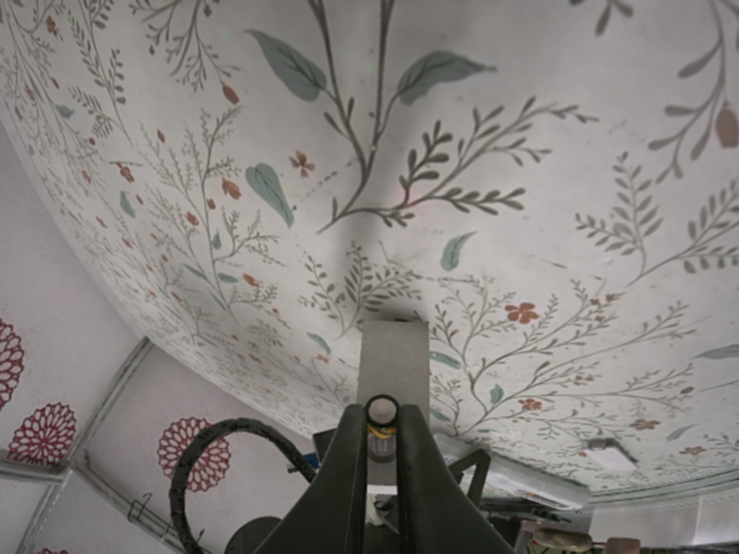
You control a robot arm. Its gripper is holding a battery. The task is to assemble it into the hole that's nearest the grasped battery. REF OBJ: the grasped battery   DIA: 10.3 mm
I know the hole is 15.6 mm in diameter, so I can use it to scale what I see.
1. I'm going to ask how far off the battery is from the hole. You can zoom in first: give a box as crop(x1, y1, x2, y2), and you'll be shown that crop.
crop(330, 360, 450, 480)
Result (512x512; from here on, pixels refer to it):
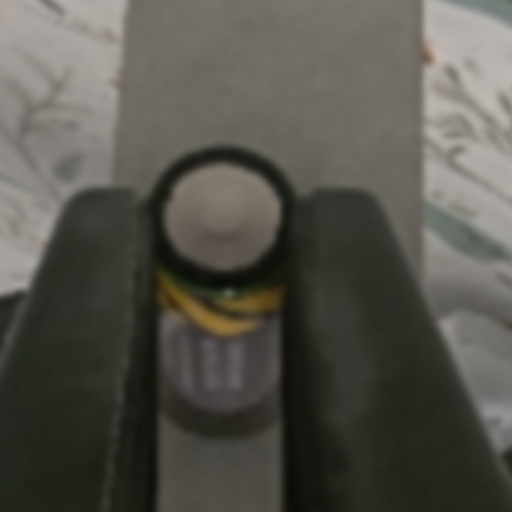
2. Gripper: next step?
It's lined up and straight, so push it straight in.
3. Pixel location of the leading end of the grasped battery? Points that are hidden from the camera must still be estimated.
(222, 358)
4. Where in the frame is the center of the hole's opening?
(224, 361)
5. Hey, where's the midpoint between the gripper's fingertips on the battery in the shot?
(222, 266)
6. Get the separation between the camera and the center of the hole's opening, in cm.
15.3 cm
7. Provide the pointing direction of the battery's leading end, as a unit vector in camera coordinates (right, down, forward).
[0.03, 0.62, 0.78]
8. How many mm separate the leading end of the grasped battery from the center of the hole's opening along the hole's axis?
Unclear from nearly end-on: probably 4 to 20 mm. A look from the side would help.
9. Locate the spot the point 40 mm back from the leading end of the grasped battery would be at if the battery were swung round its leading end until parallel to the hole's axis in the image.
(222, 235)
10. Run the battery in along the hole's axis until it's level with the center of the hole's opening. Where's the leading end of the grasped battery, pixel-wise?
(222, 377)
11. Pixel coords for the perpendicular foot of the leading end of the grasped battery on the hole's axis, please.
(224, 341)
